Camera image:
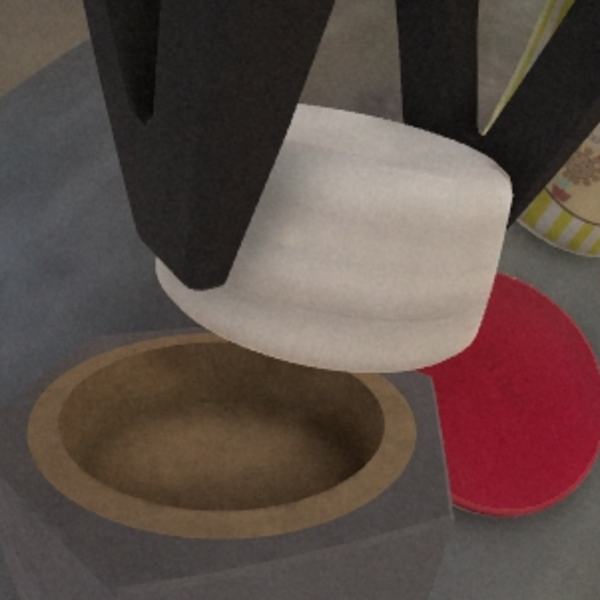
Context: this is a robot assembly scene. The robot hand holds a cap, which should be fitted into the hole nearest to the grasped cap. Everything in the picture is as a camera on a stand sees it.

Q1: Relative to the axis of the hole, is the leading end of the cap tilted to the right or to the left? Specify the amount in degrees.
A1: 6° left
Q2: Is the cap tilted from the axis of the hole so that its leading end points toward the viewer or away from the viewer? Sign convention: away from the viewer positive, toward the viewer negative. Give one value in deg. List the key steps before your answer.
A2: If it were straight, the cap would be seen about 74° from end-on
It's seen about 66° from end-on
Its tail end leans 74 - 66 = 8° toward the viewer, so its leading end points away from the viewer
So: 8
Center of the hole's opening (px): (221, 404)
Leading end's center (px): (319, 283)
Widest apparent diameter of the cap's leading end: 326 px
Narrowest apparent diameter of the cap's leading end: 142 px
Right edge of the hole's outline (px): (382, 410)
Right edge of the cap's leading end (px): (468, 307)
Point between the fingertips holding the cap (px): (338, 243)
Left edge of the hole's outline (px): (67, 396)
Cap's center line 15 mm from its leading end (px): (341, 171)
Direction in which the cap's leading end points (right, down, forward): [-0.11, 0.84, 0.53]
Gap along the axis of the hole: 18.0 mm
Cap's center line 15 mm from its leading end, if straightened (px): (326, 166)
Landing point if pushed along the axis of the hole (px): (310, 405)
